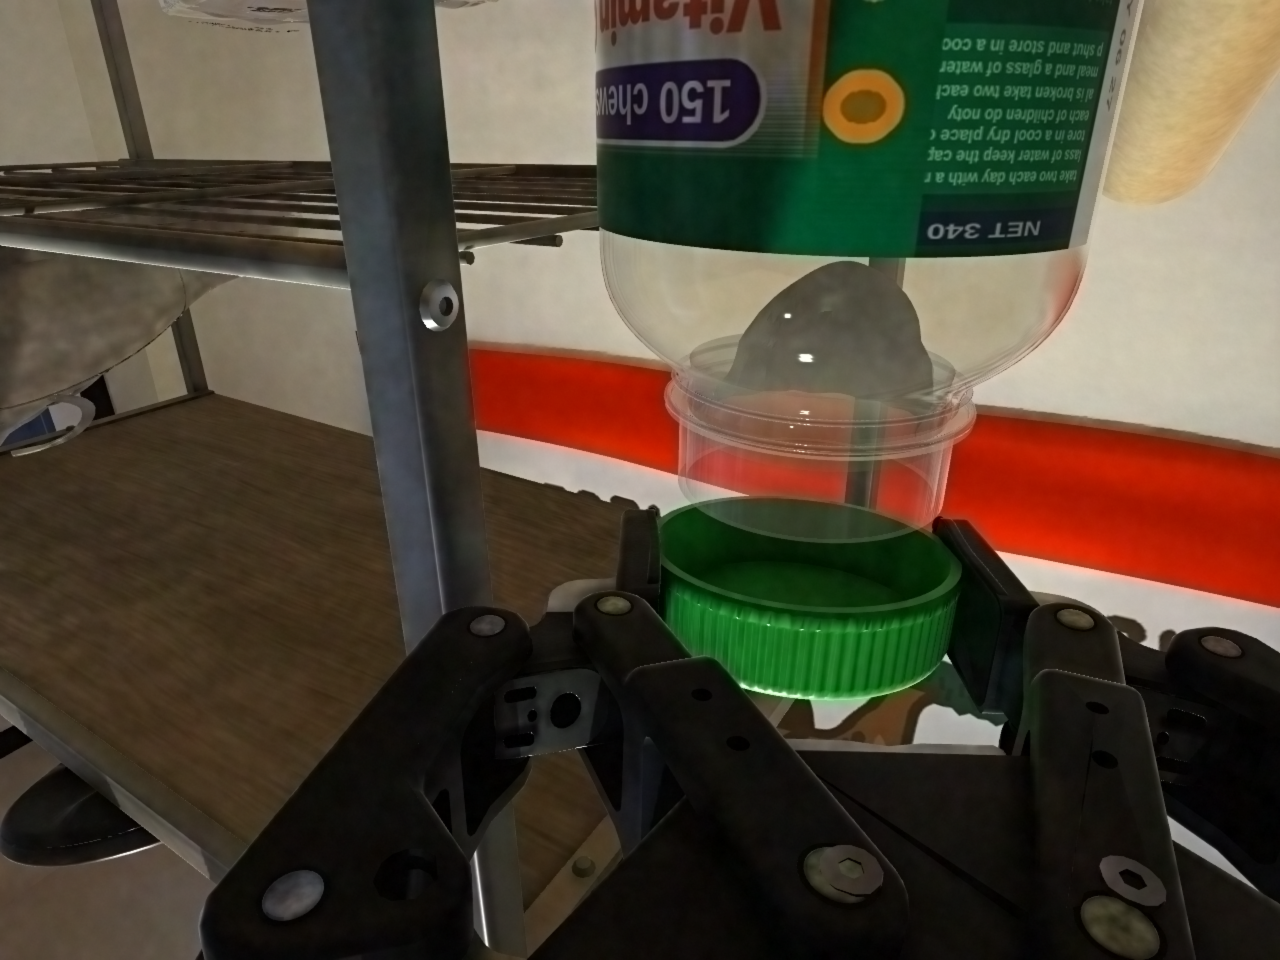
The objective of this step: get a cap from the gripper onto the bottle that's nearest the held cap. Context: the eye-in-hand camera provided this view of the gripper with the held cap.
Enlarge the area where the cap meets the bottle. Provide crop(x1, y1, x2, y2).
crop(560, 360, 1130, 930)
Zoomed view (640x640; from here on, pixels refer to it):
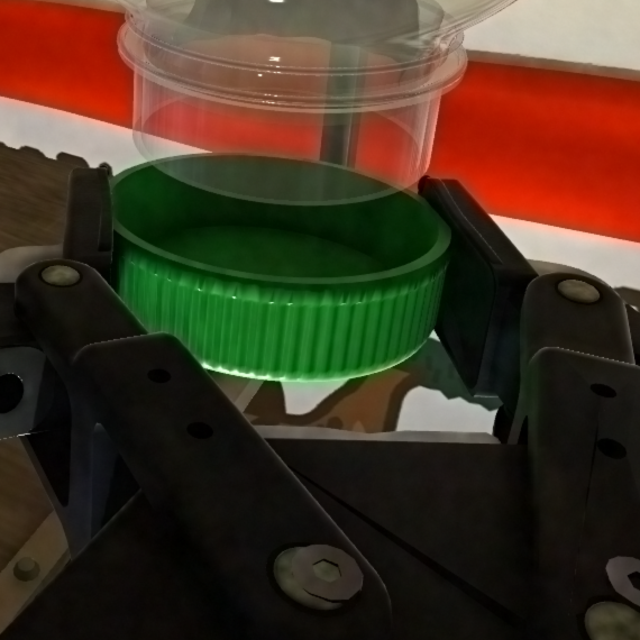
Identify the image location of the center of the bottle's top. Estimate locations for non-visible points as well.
x=277, y=138
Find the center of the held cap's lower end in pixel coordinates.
x=269, y=206
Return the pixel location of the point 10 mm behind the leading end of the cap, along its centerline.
x=264, y=259
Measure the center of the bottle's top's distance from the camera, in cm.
16.1 cm
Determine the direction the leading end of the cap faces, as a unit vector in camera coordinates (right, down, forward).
[0.03, -0.95, -0.30]
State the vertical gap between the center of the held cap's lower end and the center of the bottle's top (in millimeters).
10.0 mm
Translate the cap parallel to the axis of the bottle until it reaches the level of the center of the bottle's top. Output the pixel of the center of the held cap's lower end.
x=273, y=153
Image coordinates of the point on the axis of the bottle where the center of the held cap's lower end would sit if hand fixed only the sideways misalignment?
x=272, y=190
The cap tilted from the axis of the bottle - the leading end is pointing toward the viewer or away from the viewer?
Away
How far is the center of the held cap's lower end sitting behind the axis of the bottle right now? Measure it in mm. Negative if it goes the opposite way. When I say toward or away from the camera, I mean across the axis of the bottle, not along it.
-6.2
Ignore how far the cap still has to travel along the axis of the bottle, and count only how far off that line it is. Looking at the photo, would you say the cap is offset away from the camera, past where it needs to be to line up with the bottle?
No
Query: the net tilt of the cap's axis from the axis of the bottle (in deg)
7°
